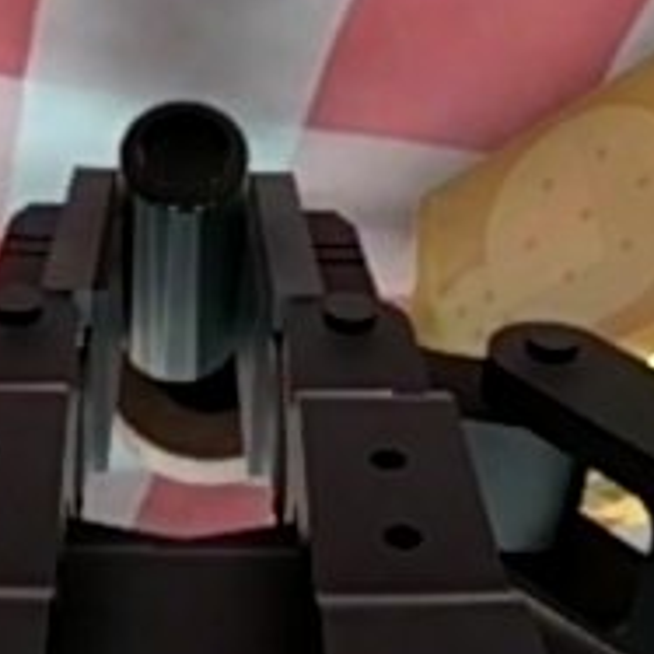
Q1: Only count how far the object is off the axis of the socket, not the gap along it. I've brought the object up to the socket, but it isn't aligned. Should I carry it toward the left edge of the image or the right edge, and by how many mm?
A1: The right edge, 5 mm

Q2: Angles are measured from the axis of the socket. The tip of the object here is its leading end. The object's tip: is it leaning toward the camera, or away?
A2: toward

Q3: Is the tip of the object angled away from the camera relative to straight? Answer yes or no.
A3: no

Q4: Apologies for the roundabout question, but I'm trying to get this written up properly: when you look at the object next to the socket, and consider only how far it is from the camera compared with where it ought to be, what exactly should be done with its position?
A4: Move it farther from the camera

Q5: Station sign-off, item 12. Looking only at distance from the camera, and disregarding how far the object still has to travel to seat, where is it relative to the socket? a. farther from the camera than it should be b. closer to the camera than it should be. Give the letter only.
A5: b
